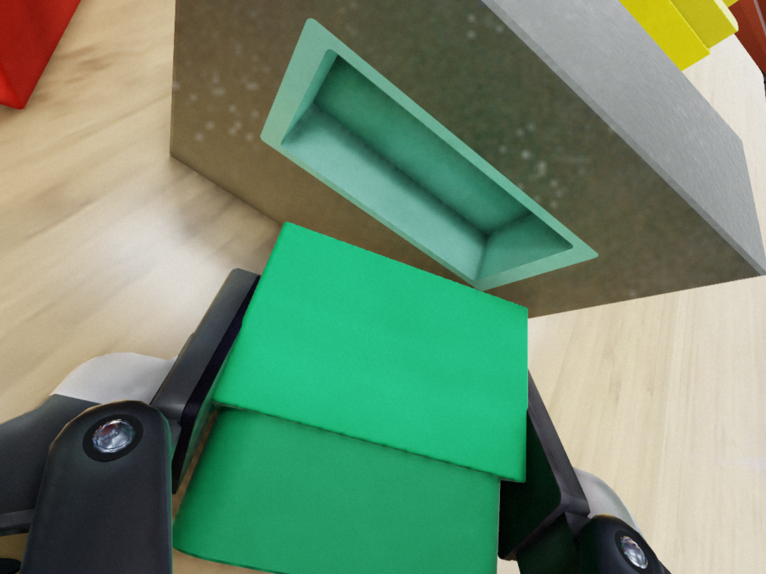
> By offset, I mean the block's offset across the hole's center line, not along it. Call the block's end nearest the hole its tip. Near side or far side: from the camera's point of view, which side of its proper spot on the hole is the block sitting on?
Far side
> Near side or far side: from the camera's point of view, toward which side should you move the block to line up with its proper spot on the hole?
Near side
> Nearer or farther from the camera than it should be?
farther
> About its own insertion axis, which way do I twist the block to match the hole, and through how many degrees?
Clockwise, through 12 degrees.
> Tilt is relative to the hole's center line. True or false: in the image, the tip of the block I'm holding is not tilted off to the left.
False
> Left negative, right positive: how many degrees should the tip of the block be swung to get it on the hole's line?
9°
